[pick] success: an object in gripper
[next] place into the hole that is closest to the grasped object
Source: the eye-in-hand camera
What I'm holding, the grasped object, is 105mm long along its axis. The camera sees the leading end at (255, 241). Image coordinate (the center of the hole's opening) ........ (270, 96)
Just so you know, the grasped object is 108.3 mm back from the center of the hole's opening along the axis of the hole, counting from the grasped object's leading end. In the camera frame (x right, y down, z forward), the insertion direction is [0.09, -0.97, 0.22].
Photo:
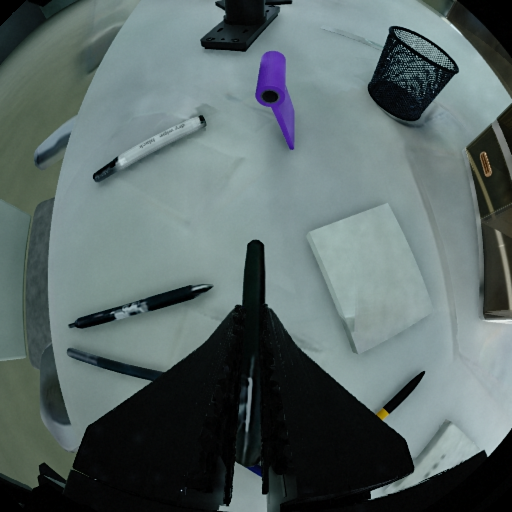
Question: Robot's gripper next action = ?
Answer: Tilt the object's back end 3 degrees to the left and 9 degrees further from the camera, pivoting on its leading end. Shift the object 1 mm to the right and 3 mm further from the camera. Then slide it straight in.
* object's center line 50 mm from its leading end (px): (252, 348)
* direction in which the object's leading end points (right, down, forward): [0.02, -0.93, 0.37]
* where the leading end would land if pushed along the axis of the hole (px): (269, 93)
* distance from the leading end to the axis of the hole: 3 mm
